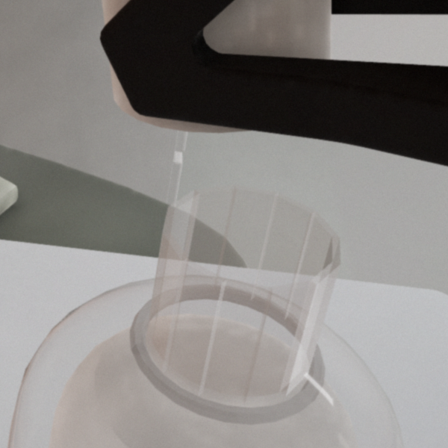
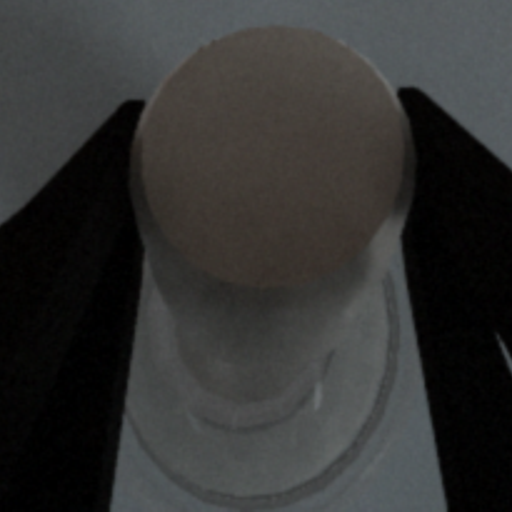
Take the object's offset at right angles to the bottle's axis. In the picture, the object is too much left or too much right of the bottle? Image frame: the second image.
Too much right
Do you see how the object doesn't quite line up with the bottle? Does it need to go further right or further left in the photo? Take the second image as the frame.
It needs to go further left.
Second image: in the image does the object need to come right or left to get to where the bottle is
left
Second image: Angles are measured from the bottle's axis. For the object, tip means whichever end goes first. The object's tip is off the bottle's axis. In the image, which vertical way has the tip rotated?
Down
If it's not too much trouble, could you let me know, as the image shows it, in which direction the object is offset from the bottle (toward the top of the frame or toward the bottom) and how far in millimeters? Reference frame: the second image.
Toward the top of the frame, 11.4 mm
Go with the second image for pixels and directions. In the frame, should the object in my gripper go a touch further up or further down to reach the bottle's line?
down
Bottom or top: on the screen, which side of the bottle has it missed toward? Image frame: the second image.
top
